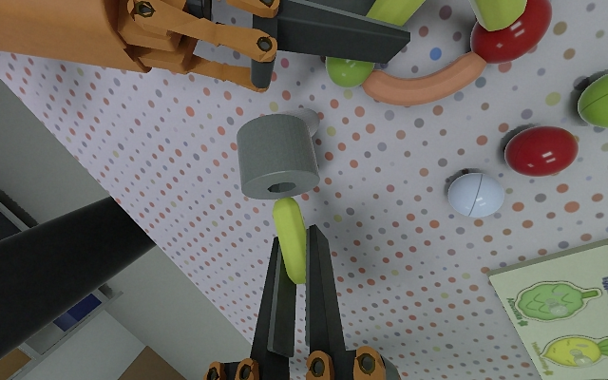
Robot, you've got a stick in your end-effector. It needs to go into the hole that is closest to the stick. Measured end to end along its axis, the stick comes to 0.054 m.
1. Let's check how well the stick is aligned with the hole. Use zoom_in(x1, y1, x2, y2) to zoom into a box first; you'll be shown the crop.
zoom_in(220, 180, 370, 330)
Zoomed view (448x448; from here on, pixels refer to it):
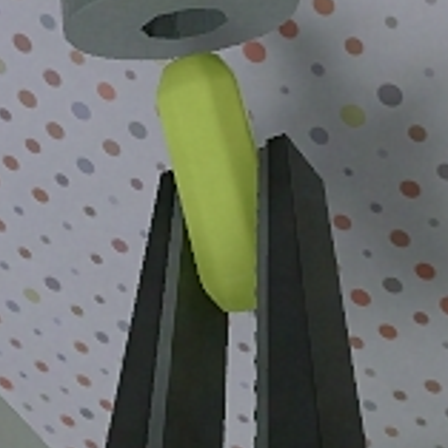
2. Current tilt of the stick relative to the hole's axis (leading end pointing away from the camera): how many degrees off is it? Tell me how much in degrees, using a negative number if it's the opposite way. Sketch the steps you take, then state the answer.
If it were straight, the stick would be seen about 74° from end-on
It's seen about 77° from end-on
Its tail end leans 77 - 74 = 3° further from the camera, so its leading end points nearer to the camera
Answer: -3
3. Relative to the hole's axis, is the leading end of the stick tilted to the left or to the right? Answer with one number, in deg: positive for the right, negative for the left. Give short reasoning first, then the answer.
Leading end at (190, 59)
50 mm back along its center line: (250, 287)
If it were straight, that would be at (227, 294)
The difference has a component of 23.7 px to the right
At about 4.92 px/mm, that's 23.7 / 4.92 = 4.8 mm
Its tail end leans asin(4.8 / 50) = 6° that way, so its leading end points to the left
Answer: -6
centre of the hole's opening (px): (185, 24)
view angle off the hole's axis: 71 degrees
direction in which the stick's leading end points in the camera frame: [-0.27, -0.93, 0.24]
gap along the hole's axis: 7.9 mm
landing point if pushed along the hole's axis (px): (185, 27)
